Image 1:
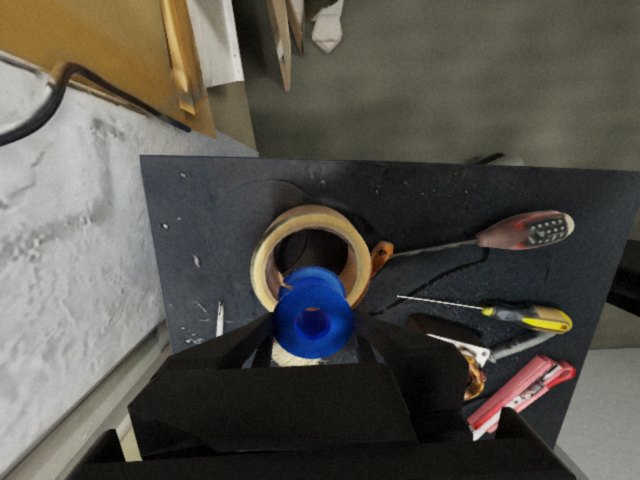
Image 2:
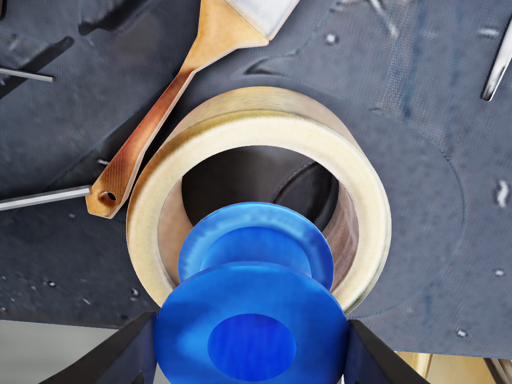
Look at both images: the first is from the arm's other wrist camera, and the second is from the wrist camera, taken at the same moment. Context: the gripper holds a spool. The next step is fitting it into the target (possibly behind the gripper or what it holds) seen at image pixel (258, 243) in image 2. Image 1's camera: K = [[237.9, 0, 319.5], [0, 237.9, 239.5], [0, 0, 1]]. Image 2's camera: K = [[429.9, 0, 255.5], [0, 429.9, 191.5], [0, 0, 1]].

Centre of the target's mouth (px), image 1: [311, 273]
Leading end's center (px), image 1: [312, 297]
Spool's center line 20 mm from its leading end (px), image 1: [312, 311]
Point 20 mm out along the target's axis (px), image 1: [311, 284]
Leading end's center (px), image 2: [255, 270]
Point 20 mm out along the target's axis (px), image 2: [257, 271]
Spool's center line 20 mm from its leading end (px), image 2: [254, 311]
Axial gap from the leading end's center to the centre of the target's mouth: 29.0 mm
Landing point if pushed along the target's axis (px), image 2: [257, 229]
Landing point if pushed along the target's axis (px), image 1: [311, 280]

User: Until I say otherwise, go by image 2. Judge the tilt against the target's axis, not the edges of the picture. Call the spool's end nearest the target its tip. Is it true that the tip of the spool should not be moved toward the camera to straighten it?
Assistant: Yes

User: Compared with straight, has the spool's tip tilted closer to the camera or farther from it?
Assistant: Closer to the camera.

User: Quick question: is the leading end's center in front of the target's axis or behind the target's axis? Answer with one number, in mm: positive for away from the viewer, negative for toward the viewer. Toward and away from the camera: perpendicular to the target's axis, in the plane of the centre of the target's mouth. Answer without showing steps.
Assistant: -6.2

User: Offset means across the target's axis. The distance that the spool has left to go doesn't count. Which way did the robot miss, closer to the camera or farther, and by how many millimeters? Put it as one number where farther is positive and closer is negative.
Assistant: -6.2 mm

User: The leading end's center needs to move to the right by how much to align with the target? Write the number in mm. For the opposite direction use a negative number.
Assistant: +0.4

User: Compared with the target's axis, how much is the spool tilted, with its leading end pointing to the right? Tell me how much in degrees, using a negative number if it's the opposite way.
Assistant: 0
